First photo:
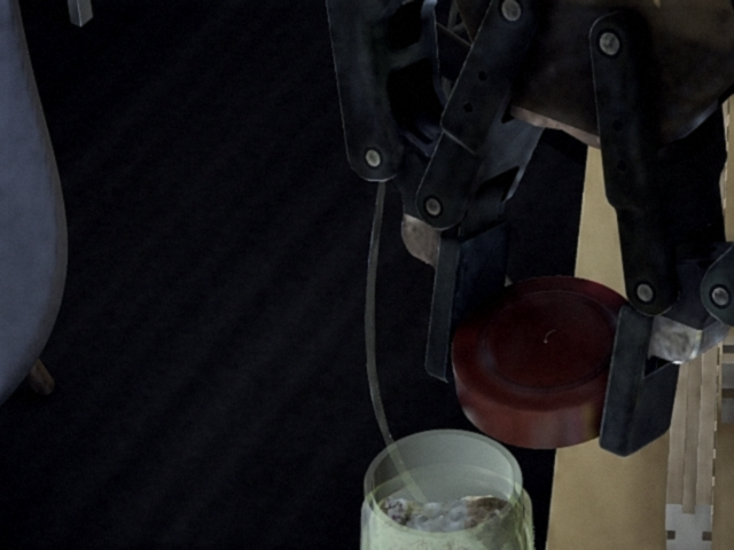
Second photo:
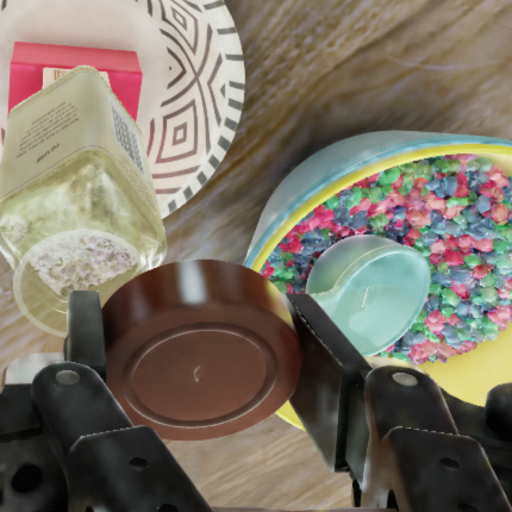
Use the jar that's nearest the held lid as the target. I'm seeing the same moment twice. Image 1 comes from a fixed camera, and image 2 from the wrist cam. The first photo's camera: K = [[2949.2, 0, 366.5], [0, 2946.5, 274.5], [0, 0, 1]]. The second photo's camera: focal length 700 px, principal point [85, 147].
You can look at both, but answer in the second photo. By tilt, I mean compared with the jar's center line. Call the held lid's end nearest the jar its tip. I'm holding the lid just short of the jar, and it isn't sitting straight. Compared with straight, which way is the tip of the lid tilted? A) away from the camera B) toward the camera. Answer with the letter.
B
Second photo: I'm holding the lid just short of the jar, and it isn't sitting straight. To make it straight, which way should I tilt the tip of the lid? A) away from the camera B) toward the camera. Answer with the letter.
A
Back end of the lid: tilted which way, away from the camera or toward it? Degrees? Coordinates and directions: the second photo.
Away from the camera, 5°
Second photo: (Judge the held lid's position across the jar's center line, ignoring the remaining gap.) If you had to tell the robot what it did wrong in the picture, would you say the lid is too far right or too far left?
I'd say it's too far right.
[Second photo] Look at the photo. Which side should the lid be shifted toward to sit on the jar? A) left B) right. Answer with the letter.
A
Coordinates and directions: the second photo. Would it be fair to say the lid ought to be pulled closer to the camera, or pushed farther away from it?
pushed
